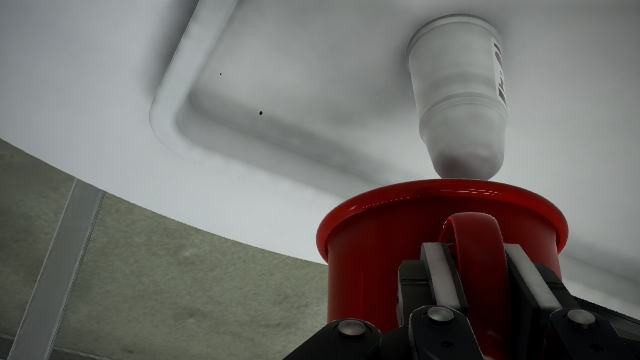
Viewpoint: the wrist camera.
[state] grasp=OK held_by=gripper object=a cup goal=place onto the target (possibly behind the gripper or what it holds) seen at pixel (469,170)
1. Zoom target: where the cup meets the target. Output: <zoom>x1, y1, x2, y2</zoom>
<zoom>280, 0, 640, 360</zoom>
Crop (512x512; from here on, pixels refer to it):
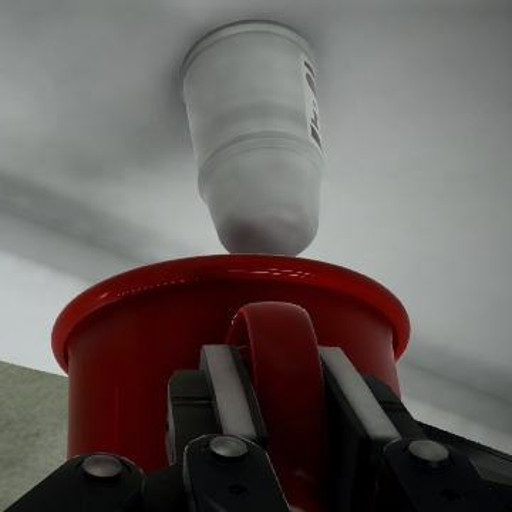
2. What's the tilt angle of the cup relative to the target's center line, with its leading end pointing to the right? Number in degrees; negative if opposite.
1
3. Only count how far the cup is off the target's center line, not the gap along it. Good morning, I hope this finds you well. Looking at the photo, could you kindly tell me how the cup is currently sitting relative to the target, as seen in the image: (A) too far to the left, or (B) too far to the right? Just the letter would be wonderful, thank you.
A
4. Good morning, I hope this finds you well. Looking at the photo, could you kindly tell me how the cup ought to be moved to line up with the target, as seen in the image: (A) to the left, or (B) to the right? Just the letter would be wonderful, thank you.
B
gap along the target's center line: 30 mm
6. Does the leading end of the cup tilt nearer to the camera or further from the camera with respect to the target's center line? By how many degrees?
7° nearer
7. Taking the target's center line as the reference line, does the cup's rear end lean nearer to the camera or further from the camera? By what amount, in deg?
7° further
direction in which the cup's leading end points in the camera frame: [0.04, -0.86, 0.51]
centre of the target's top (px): [269, 242]
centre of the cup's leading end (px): [223, 335]
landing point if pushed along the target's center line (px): [216, 245]
